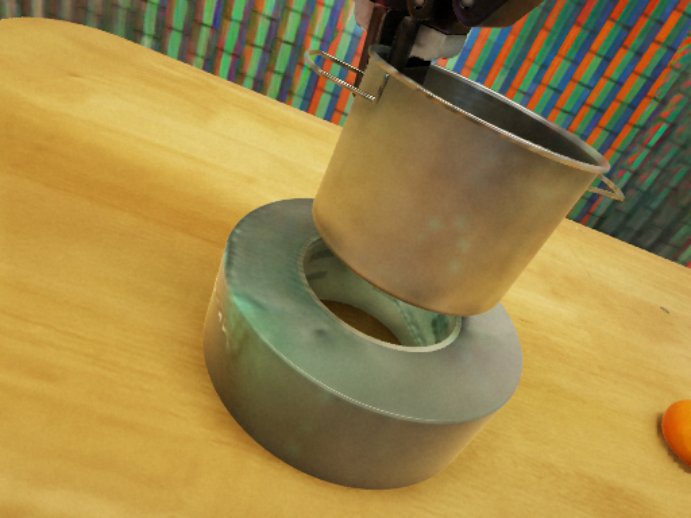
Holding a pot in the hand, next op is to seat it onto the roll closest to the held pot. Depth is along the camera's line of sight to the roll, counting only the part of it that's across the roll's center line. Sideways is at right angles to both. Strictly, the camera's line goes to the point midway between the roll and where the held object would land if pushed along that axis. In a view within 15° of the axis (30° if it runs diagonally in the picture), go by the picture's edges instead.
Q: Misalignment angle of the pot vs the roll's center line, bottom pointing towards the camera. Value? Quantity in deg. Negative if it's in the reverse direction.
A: 2

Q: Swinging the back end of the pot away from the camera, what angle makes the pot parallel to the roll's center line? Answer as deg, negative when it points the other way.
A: -2

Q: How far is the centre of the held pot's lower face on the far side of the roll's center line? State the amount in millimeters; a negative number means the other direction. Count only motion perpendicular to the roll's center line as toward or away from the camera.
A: 7

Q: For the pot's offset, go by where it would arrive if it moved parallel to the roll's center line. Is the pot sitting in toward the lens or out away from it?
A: out
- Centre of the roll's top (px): [381, 283]
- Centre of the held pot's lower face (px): [405, 247]
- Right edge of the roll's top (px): [524, 361]
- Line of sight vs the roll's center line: 57 degrees
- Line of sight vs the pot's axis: 65 degrees
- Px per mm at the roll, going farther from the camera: 1.2
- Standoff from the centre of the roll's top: 18 mm
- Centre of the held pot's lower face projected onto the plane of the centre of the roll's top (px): [388, 278]
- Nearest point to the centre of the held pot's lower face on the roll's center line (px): [398, 252]
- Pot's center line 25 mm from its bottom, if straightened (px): [431, 200]
